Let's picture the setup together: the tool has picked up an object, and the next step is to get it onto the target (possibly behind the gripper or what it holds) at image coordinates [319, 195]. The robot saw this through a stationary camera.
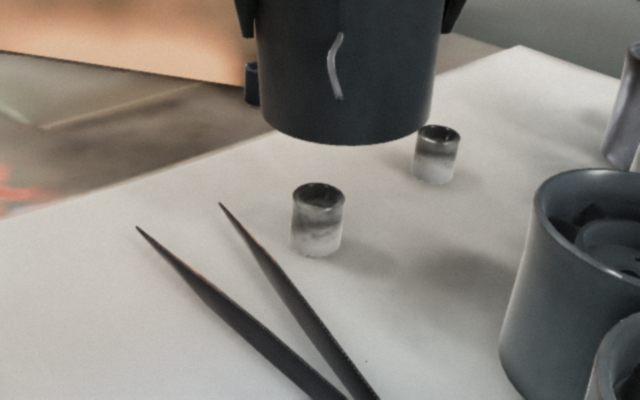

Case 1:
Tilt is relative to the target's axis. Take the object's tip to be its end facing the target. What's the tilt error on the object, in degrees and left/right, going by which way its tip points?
4° right
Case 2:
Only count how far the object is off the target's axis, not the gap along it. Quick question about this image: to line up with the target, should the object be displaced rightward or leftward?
It should be displaced leftward.
